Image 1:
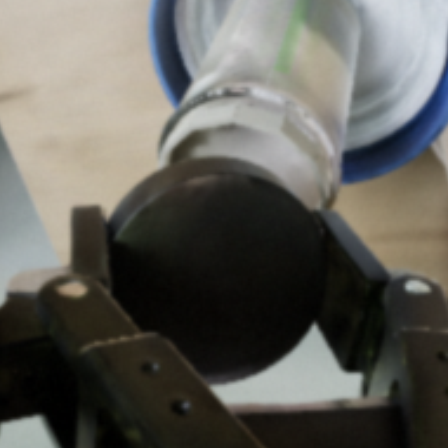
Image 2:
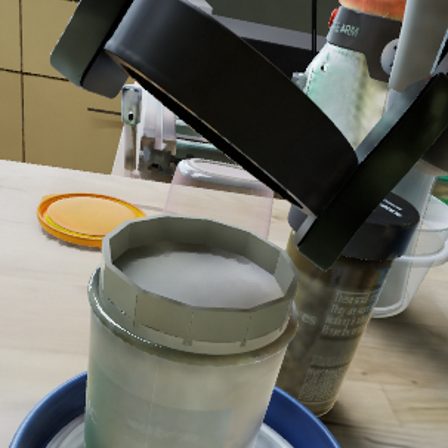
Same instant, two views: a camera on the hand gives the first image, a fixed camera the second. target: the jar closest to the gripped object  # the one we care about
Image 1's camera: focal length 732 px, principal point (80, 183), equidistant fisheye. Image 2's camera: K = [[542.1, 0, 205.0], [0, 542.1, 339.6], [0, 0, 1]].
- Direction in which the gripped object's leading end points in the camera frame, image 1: [-0.03, -0.31, 0.95]
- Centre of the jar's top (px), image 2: (202, 256)
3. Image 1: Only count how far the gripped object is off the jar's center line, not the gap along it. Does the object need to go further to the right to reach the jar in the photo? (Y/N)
Y
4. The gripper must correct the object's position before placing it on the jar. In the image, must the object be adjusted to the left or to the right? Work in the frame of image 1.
To the right
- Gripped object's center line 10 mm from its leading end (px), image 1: (216, 283)
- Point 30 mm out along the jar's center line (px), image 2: (229, 114)
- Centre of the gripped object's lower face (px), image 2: (214, 140)
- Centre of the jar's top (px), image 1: (238, 194)
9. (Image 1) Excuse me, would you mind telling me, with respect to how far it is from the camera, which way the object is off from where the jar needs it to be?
Too far from the camera
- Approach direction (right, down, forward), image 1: [0.37, -0.59, 0.72]
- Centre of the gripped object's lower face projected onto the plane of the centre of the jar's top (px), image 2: (194, 256)
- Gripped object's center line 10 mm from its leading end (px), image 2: (247, 94)
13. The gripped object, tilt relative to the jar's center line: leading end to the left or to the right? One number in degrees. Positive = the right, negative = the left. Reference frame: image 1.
-19
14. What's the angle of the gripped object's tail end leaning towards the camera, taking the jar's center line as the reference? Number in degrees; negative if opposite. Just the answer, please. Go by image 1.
+26
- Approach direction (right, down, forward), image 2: [-0.17, 0.80, 0.58]
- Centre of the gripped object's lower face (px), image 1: (207, 264)
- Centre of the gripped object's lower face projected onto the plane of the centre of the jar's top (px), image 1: (232, 196)
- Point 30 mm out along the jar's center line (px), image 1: (209, 277)
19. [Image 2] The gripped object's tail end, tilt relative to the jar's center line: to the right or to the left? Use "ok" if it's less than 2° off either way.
Right
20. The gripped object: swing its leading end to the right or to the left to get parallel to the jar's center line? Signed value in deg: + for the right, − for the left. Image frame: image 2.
+26
